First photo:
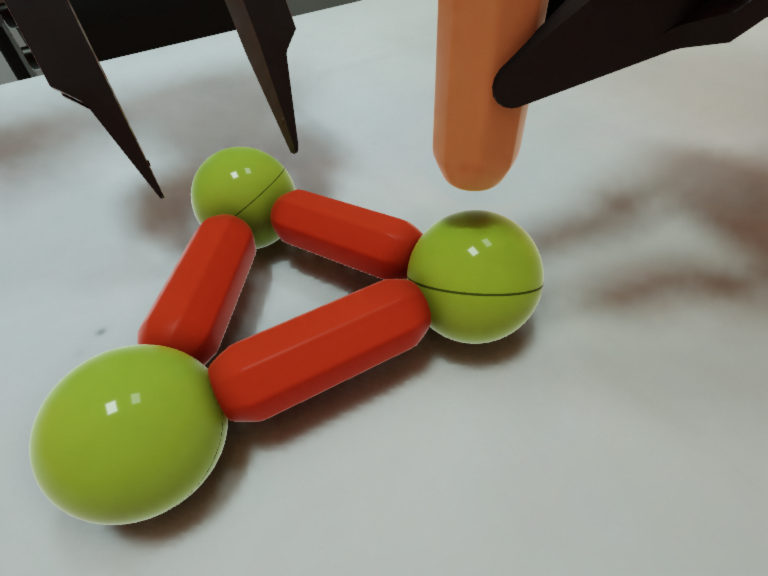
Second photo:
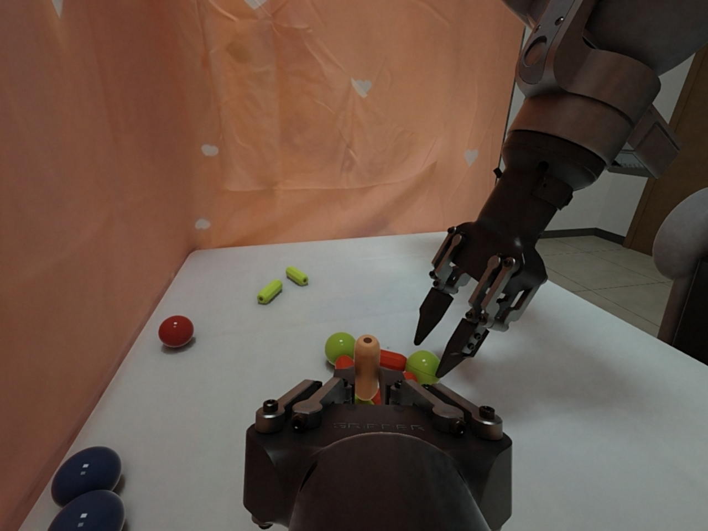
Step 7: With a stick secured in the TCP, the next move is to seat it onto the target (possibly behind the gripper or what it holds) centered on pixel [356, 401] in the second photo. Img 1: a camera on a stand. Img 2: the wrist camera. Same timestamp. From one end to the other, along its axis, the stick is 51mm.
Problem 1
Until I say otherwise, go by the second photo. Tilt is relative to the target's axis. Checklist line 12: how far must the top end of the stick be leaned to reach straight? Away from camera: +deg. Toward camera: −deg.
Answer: 2.3°
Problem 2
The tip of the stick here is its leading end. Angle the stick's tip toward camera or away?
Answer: toward
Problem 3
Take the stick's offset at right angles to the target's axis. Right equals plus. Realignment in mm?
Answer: -6.4 mm
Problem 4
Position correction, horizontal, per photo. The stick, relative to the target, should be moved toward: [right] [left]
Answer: Left
